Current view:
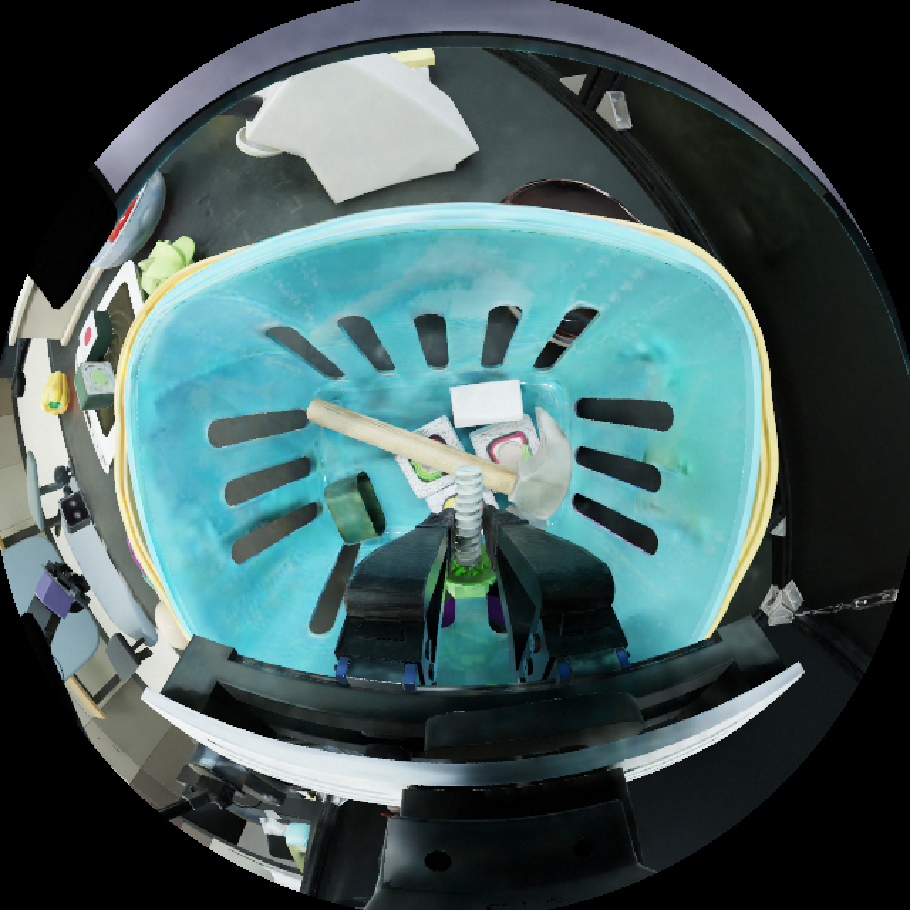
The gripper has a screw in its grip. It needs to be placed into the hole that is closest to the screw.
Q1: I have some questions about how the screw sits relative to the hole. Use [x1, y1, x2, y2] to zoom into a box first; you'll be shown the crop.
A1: [230, 400, 610, 780]
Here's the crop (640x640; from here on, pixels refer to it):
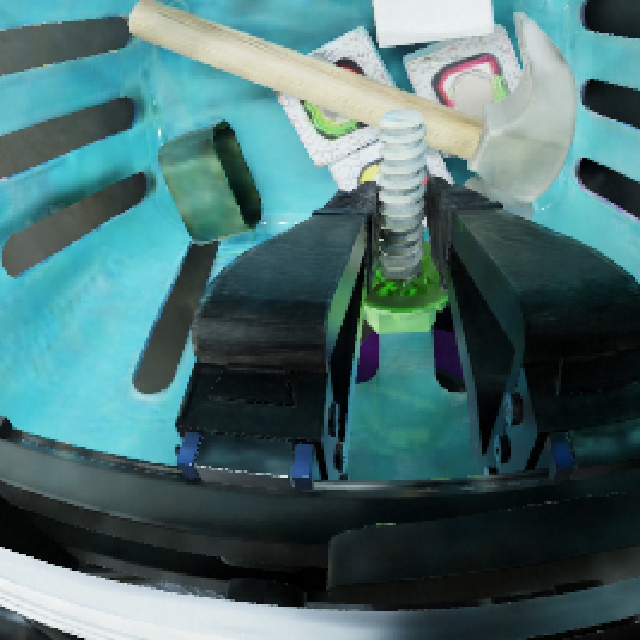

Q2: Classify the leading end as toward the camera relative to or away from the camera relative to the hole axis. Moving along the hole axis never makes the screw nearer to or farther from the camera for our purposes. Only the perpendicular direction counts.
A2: toward

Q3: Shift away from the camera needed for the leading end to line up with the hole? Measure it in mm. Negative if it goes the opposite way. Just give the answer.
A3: 18.0

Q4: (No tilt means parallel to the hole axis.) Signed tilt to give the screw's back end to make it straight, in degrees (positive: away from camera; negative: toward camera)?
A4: +9°

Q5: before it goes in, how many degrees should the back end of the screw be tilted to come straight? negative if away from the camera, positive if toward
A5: -9°

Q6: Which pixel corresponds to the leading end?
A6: (400, 305)

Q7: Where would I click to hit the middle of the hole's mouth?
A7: (417, 399)

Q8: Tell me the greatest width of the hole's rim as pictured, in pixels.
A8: 98 px

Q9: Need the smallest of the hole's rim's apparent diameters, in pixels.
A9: 63 px

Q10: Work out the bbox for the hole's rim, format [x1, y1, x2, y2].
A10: [368, 370, 466, 433]

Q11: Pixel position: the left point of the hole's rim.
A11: (368, 398)

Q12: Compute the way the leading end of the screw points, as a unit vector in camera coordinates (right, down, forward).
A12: [0.01, 0.95, 0.32]

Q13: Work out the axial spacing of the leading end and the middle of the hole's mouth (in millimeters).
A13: 54.4 mm

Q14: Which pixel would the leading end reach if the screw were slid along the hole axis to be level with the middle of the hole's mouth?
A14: (398, 433)
